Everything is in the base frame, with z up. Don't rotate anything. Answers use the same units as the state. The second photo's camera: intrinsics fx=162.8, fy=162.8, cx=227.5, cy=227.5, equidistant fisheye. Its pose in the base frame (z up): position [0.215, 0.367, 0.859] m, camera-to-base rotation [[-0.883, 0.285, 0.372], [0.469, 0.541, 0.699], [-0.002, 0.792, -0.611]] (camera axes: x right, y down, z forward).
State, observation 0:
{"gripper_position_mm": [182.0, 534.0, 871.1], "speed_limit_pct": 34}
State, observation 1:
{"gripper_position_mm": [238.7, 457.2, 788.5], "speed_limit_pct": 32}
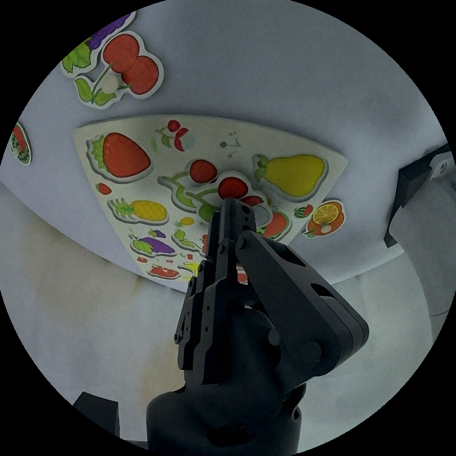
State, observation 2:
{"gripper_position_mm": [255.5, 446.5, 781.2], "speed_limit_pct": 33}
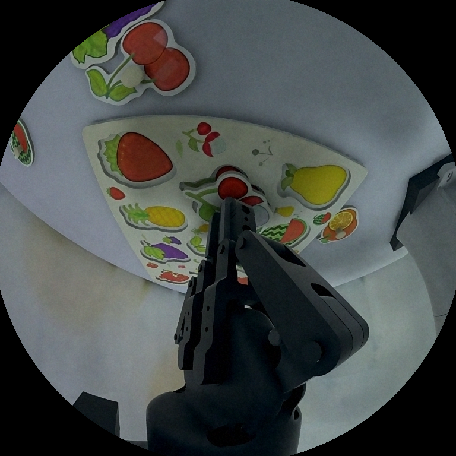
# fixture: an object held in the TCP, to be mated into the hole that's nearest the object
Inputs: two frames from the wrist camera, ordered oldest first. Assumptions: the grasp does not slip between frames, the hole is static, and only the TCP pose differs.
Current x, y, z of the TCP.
[255.5, 446.5, 781.2]
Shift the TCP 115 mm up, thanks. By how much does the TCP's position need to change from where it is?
[0.0, 0.0, 115.0]
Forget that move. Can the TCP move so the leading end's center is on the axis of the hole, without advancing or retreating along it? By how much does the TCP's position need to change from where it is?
[0.6, -4.1, 0.0]
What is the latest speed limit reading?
33%
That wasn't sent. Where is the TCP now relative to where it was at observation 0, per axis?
[73.5, -87.5, -89.9]
